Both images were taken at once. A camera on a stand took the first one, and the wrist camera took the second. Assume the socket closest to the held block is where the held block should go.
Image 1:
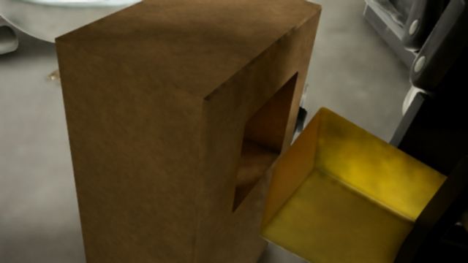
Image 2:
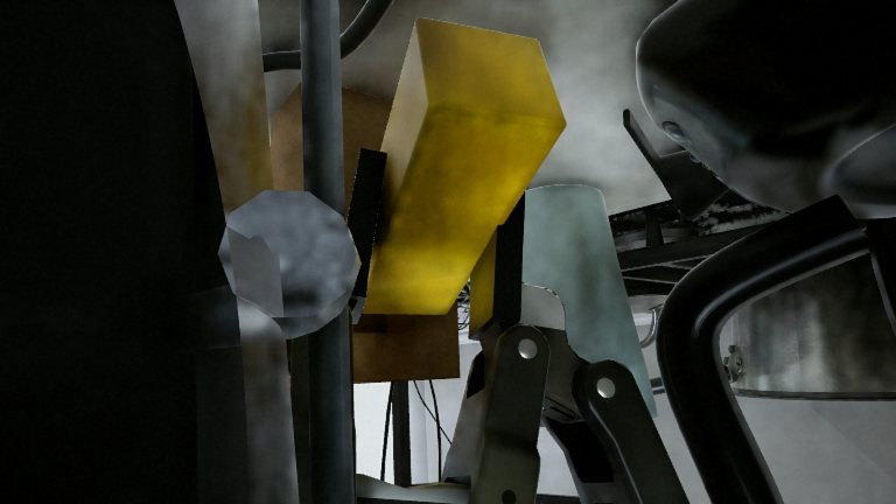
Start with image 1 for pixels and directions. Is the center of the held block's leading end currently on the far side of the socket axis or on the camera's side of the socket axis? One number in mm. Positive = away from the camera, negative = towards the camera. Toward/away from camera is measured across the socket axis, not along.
-1.9

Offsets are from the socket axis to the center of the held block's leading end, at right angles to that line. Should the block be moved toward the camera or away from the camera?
away from the camera

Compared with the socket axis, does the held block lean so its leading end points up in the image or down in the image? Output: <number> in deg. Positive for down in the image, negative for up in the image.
-5.6

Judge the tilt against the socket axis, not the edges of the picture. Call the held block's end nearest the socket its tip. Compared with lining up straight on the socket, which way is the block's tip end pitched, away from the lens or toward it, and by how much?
Toward the lens, 26.0°

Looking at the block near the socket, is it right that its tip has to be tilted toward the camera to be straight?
No

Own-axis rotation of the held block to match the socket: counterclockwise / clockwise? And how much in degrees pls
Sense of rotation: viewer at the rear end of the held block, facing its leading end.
4.1° counterclockwise

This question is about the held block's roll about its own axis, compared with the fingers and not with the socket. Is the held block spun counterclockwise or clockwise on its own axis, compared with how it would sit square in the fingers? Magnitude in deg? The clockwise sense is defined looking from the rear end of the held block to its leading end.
10.3° counterclockwise
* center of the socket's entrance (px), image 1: (265, 140)
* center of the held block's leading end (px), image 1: (290, 168)
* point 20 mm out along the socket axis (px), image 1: (335, 170)
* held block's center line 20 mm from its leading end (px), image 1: (355, 204)
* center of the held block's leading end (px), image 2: (400, 277)
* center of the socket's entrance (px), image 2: (374, 286)
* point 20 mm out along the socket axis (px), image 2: (406, 277)
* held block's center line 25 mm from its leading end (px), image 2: (419, 233)
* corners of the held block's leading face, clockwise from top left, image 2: (354, 240), (437, 244), (447, 316), (358, 315)
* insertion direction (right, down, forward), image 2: [-0.58, 0.19, 0.79]
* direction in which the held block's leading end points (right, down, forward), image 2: [-0.29, 0.54, 0.79]
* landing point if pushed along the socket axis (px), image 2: (385, 281)
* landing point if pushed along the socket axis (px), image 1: (258, 154)

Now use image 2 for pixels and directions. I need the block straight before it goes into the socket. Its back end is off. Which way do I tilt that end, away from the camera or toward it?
Away from the camera.
